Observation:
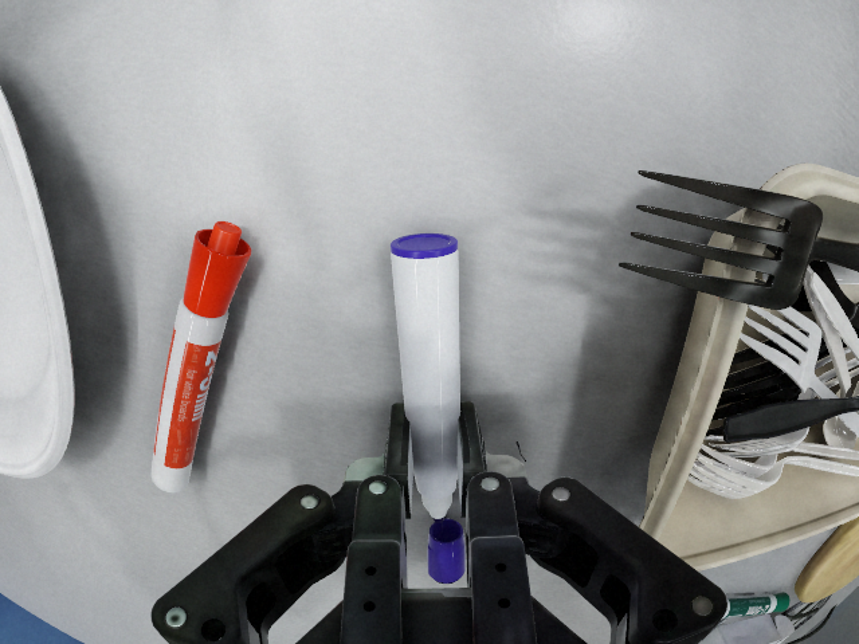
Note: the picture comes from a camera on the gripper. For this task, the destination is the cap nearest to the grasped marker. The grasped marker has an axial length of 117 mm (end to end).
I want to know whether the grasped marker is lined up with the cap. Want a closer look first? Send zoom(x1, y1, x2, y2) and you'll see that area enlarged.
zoom(380, 450, 520, 590)
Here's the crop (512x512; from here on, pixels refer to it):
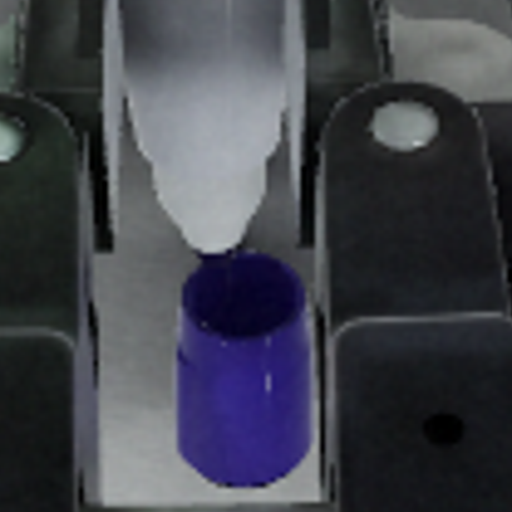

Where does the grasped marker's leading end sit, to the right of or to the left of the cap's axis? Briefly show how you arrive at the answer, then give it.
Leading end at [218, 261], cap at [243, 295]
Gap along the axis ≈ 6.9 mm
Pushed straight in, it lands at [219, 297]
Its miss has a component of 24.0 px left
Scale that way ≈ 8.61 px/mm
Offset = 24.0 / 8.61 = 2.8 mm
=> Left
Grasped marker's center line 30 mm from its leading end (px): [209, 83]
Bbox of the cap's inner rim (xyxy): [190, 256, 296, 335]
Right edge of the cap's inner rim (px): [297, 294]
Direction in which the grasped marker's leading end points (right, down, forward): [0.05, 0.90, 0.44]
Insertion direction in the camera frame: [0.03, 0.91, 0.42]
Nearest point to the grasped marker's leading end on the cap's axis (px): [243, 259]
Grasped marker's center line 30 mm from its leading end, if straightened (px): [214, 78]
